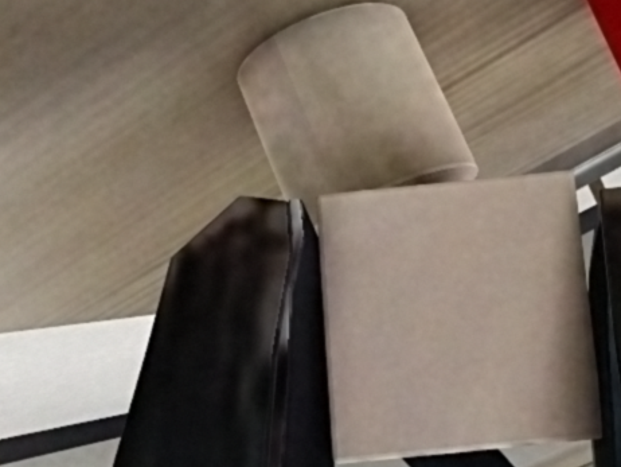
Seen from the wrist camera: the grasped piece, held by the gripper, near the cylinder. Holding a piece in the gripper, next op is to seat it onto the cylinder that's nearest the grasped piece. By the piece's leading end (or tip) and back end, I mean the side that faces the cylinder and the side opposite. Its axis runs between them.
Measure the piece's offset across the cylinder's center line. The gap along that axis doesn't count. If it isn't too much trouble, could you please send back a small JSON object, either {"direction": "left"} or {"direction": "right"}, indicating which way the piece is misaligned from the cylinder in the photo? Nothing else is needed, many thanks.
{"direction": "right"}

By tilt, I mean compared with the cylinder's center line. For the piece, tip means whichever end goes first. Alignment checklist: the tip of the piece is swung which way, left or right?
right

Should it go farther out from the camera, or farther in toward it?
Farther out from the camera, 19.9 mm.

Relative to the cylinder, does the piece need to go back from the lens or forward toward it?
Back from the lens, 19.9 mm.

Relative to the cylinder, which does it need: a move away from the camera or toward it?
away
